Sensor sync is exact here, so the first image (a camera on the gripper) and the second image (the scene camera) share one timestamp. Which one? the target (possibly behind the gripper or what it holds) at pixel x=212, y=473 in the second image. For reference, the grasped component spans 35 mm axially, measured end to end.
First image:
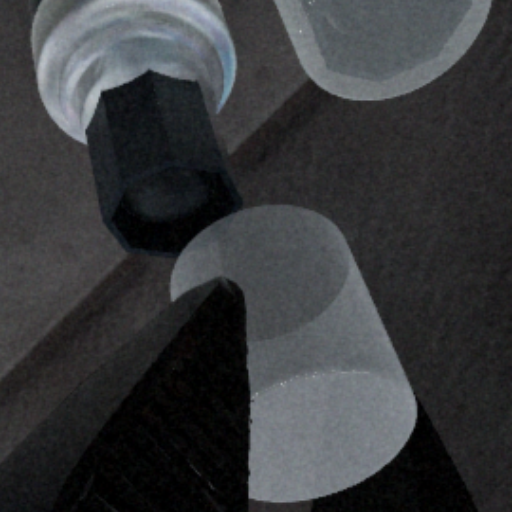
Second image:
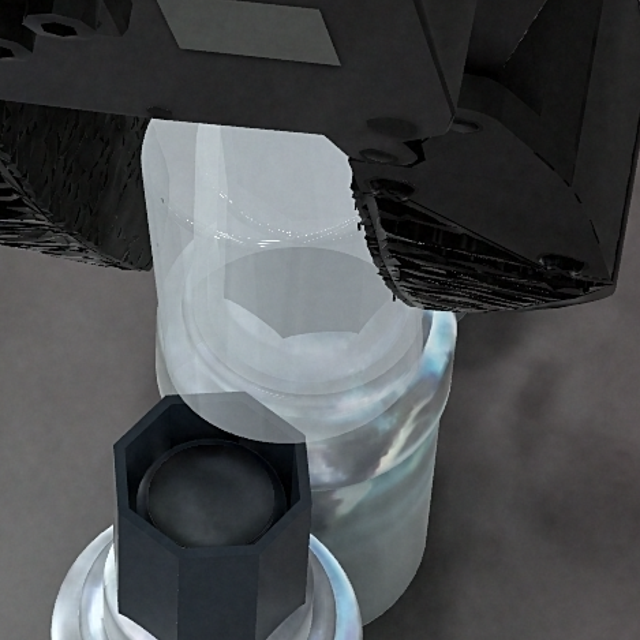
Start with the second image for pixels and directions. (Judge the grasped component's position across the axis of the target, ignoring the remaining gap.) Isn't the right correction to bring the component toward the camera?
Yes

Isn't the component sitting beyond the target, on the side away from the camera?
Yes

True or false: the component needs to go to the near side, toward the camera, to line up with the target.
True

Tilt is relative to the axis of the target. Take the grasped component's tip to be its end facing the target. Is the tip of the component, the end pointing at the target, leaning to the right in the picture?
Yes

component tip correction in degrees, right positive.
-5

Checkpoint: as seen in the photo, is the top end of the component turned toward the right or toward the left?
left

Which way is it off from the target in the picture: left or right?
Right

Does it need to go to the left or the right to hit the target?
left

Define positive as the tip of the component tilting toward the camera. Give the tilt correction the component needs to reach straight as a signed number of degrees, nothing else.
-6

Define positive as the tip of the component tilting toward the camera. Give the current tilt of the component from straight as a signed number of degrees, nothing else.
6
